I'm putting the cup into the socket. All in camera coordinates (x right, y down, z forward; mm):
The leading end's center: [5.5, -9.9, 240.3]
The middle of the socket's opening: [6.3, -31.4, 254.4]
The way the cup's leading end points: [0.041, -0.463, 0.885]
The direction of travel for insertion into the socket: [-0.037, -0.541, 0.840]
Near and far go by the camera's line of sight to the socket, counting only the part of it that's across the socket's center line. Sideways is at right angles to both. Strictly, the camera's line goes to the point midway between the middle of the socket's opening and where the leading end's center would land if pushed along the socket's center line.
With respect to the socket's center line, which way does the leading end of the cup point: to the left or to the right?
right
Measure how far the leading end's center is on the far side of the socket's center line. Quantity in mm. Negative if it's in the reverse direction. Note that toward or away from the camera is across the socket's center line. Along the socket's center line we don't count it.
10
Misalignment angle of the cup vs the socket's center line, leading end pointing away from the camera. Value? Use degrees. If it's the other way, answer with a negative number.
6
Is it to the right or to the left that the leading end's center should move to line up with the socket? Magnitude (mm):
right, 3 mm
